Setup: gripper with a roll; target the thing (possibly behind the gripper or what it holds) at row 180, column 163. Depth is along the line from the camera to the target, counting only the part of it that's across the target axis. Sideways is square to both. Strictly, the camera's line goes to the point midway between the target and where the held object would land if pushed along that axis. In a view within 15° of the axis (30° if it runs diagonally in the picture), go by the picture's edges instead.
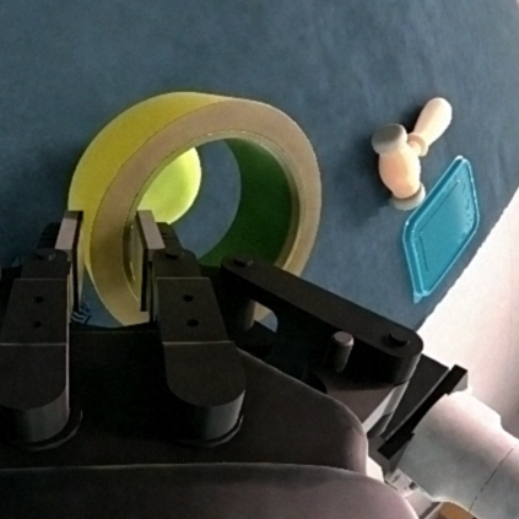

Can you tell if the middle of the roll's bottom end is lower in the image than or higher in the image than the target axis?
lower

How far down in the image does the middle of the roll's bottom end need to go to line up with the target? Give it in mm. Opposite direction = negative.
-6.1

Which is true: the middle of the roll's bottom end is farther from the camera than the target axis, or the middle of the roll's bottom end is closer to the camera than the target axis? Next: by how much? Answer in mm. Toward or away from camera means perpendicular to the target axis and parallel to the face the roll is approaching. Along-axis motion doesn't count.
4.9 mm farther

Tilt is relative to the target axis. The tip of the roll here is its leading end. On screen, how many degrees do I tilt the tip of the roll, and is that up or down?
6°, down

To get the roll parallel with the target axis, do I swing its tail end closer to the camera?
yes

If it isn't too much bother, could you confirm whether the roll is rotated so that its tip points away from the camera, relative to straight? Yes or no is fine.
No

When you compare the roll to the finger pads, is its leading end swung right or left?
left
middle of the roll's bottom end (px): (174, 198)
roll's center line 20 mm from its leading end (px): (191, 211)
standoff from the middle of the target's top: 11.2 mm
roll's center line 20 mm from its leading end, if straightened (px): (190, 205)
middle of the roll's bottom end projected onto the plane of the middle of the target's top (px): (166, 194)
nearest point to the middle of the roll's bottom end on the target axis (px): (170, 183)
